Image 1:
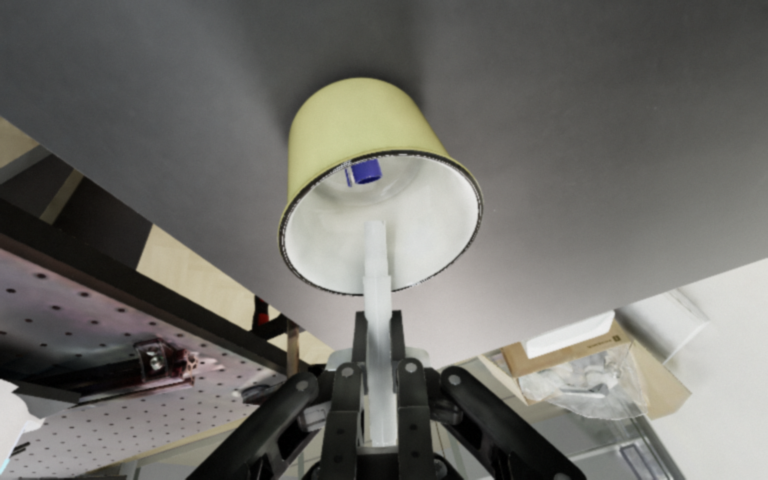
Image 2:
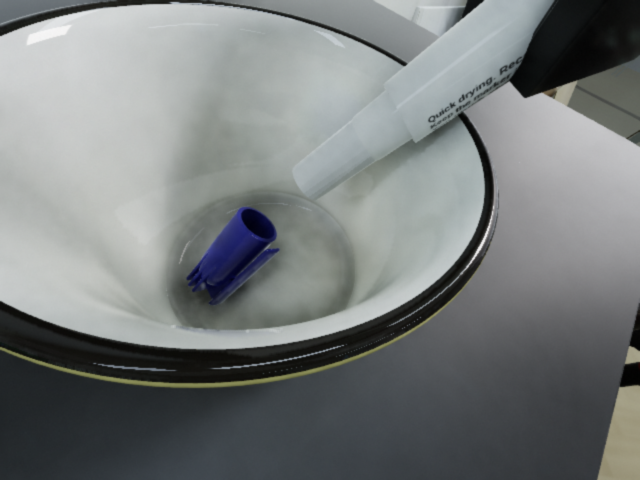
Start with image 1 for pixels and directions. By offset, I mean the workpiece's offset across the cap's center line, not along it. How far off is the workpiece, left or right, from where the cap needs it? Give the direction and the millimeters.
3 mm left

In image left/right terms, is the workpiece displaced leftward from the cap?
Yes

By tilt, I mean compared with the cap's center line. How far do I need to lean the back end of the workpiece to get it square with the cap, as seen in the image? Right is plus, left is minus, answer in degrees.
12°

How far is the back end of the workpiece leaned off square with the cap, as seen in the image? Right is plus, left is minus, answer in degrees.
-12°

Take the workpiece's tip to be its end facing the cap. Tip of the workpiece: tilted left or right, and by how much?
Right by 12°
